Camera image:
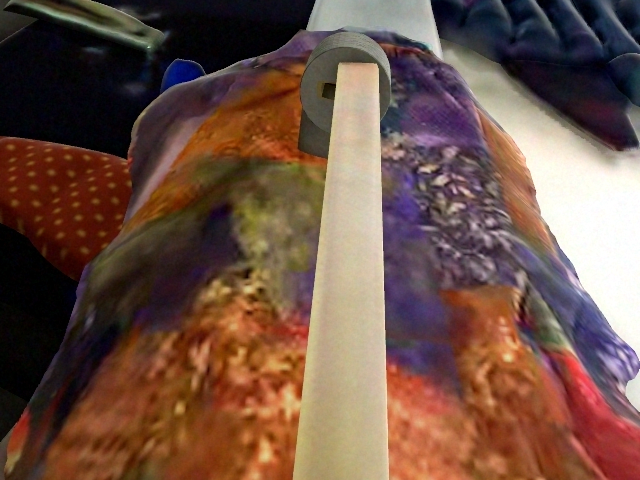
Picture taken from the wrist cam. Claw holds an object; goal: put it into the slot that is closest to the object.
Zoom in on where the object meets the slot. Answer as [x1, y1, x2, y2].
[260, 0, 440, 180]
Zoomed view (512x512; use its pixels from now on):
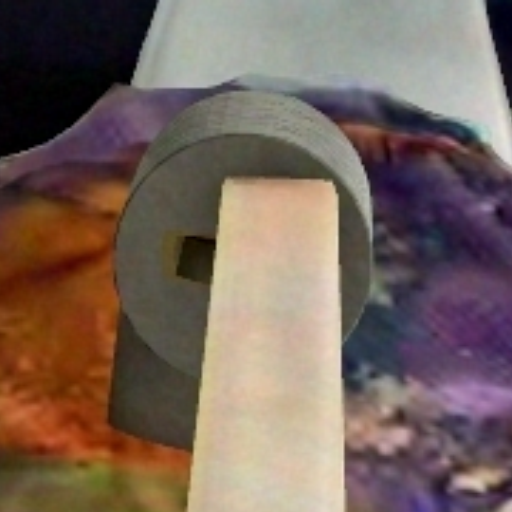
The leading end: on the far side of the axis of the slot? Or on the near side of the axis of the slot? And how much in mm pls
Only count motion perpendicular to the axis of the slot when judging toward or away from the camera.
near side, 17.1 mm
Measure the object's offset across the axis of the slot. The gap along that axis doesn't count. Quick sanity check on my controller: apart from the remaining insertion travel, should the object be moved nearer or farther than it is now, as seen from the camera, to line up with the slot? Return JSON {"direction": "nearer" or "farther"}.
{"direction": "farther"}
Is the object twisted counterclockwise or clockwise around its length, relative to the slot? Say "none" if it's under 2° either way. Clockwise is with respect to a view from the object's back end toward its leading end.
counterclockwise
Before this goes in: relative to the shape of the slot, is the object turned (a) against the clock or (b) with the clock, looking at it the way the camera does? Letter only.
a
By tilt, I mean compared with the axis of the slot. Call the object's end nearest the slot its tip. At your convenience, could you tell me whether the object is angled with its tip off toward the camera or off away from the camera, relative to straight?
Toward
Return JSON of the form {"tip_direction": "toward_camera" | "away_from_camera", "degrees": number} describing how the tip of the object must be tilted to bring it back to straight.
{"tip_direction": "away_from_camera", "degrees": 6}
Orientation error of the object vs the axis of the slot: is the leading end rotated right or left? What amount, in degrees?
left, 2°
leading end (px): (280, 183)
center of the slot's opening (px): (241, 267)
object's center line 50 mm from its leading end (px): (275, 306)
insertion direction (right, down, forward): [0.09, -0.55, 0.83]
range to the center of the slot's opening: 32.2 cm
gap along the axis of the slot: 1.1 mm
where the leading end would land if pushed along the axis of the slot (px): (280, 182)
